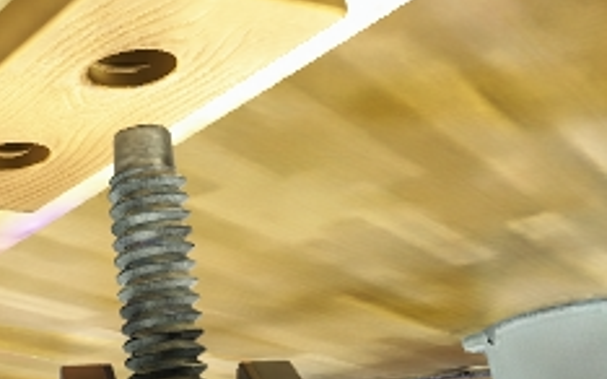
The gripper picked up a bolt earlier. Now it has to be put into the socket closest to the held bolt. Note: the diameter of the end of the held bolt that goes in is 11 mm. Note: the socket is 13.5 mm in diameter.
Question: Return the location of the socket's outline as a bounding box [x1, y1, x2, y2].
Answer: [87, 50, 178, 89]
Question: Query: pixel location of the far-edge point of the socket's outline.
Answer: [134, 88]
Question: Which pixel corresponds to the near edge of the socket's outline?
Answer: [129, 50]
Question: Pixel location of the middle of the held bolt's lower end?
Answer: [141, 132]
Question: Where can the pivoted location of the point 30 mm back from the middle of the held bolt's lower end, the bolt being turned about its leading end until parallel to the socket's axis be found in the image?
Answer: [167, 333]
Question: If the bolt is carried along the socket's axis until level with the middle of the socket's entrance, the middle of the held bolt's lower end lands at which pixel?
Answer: [132, 64]
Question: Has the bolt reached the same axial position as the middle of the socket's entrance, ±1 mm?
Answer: No
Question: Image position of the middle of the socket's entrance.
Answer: [132, 70]
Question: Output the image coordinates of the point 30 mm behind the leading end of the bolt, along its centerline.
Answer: [162, 335]
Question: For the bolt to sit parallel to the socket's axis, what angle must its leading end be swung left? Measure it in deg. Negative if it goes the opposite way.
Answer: 1
